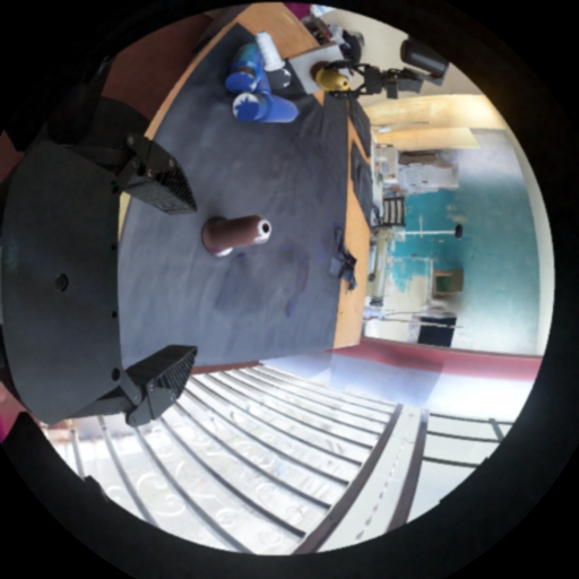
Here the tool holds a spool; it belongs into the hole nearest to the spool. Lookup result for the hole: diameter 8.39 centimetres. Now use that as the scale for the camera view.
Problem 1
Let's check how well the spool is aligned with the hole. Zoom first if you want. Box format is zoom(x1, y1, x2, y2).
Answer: zoom(270, 10, 390, 130)
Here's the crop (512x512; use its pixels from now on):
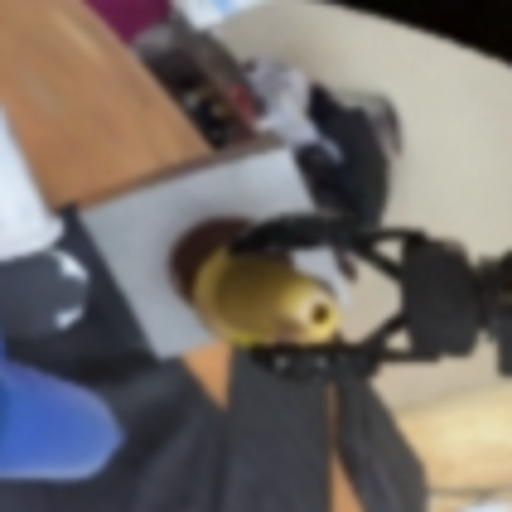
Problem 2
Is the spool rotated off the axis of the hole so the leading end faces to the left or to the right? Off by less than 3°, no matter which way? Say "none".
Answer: left
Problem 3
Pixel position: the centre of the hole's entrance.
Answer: (231, 269)
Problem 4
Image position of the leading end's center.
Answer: (243, 293)
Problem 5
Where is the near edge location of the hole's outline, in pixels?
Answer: (215, 221)
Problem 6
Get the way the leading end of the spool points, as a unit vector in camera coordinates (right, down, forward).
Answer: [-0.42, -0.78, 0.46]
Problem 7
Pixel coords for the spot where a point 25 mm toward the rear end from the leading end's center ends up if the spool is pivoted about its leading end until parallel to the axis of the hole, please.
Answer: (246, 304)
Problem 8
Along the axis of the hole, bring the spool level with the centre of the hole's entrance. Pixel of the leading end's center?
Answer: (239, 281)
